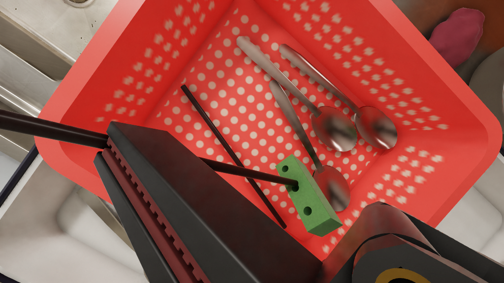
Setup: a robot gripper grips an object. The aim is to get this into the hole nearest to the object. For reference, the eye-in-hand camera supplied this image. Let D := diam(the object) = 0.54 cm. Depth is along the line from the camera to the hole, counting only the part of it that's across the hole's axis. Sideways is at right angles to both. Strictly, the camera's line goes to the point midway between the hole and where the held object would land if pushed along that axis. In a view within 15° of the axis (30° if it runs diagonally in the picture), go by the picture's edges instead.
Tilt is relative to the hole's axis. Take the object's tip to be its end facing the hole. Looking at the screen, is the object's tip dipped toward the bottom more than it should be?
No
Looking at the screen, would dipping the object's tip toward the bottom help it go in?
Yes
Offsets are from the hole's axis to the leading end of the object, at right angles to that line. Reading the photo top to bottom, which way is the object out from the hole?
Toward the top
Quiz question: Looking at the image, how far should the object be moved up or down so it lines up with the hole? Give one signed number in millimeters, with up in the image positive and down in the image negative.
-3.1 mm
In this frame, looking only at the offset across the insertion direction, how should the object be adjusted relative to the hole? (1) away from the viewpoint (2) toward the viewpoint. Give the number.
2
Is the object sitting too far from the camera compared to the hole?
Yes
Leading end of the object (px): [295, 183]
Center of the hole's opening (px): [295, 187]
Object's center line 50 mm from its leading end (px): [252, 174]
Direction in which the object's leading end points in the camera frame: [0.68, 0.26, 0.68]
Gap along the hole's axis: 0.7 mm
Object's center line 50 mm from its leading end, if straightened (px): [259, 158]
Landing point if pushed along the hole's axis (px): [295, 183]
